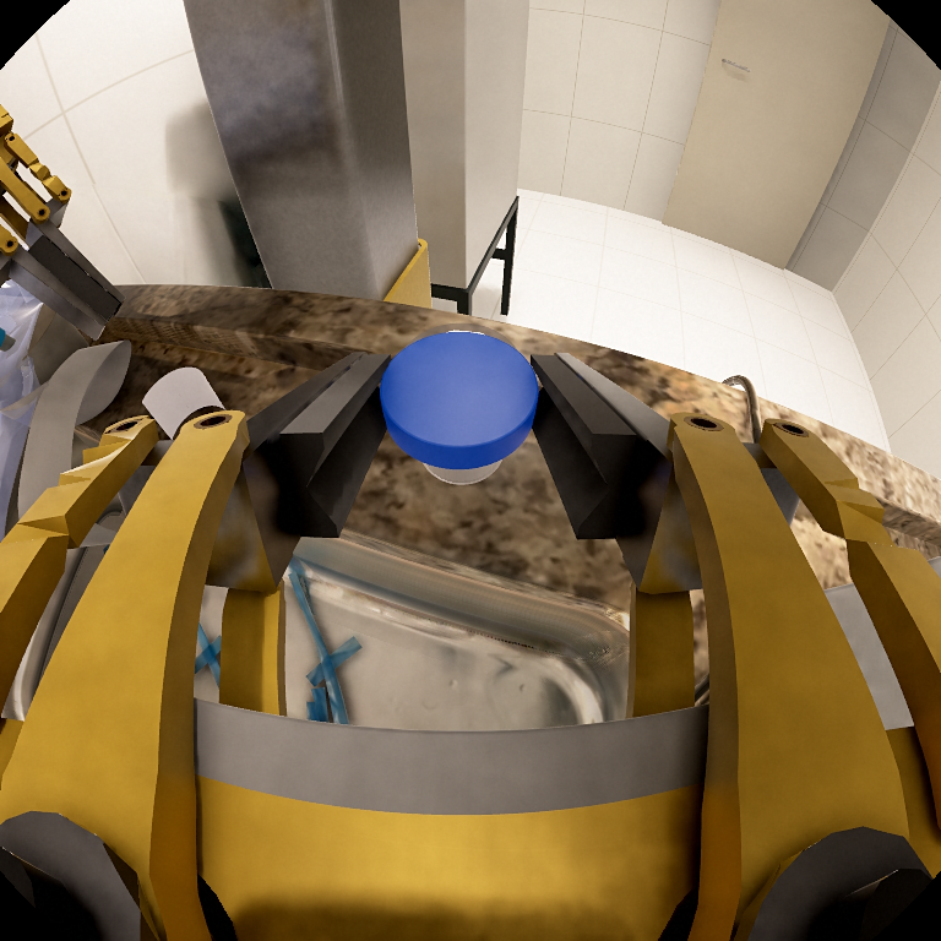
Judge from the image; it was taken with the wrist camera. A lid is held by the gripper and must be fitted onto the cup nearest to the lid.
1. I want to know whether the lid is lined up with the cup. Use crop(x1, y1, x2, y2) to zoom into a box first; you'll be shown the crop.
crop(310, 240, 700, 630)
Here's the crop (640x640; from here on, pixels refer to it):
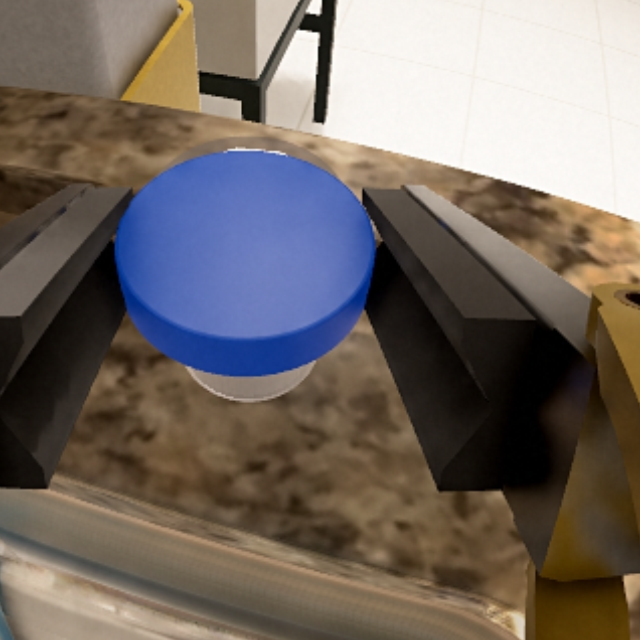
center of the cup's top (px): (246, 209)
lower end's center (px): (245, 271)
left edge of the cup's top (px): (155, 212)
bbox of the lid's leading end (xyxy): [122, 186, 368, 376]
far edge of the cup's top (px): (244, 147)
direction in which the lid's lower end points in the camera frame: [-0.02, 0.52, 0.85]
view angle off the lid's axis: 40.1 degrees
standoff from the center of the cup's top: 9 mm
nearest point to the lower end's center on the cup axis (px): (245, 179)
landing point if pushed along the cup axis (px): (246, 299)

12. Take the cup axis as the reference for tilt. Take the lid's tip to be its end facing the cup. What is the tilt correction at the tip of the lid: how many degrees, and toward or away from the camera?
2.9° away from the camera

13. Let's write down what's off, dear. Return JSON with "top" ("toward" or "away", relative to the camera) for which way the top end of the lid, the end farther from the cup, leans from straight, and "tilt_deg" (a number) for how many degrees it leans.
{"top": "away", "tilt_deg": 2.9}

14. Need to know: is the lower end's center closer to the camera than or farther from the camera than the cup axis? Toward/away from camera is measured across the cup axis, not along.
closer
